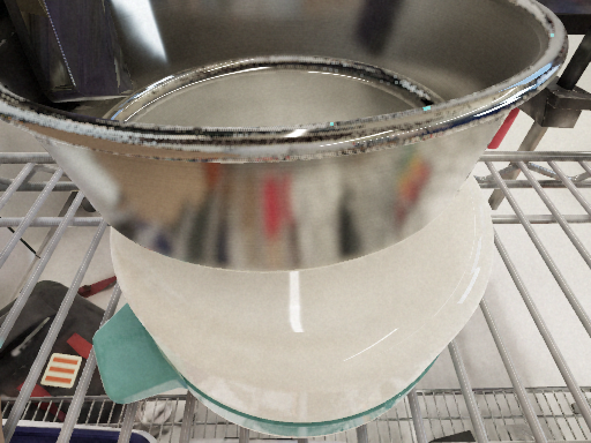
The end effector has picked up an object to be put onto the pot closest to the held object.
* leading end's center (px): [278, 137]
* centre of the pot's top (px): [303, 178]
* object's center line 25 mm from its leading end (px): [271, 26]
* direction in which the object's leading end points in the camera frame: [0.02, 0.71, 0.71]
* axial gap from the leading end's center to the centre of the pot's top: 20 mm
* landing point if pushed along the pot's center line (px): [280, 192]
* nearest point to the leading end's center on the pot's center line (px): [305, 122]
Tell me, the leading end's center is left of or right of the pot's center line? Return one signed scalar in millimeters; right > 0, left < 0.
-7
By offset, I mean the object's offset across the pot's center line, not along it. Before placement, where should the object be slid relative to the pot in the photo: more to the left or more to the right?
It should be slid more to the right.
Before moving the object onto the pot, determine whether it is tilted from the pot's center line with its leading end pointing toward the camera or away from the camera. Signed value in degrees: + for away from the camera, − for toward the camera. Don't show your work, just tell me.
-5
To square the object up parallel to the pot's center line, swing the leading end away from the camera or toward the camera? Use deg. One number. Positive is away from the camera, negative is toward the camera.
5
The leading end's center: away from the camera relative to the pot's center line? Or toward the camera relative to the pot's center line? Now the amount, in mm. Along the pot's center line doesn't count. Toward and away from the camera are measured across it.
toward, 7 mm
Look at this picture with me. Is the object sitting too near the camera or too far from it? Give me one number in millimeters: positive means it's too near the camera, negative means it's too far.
+7 mm
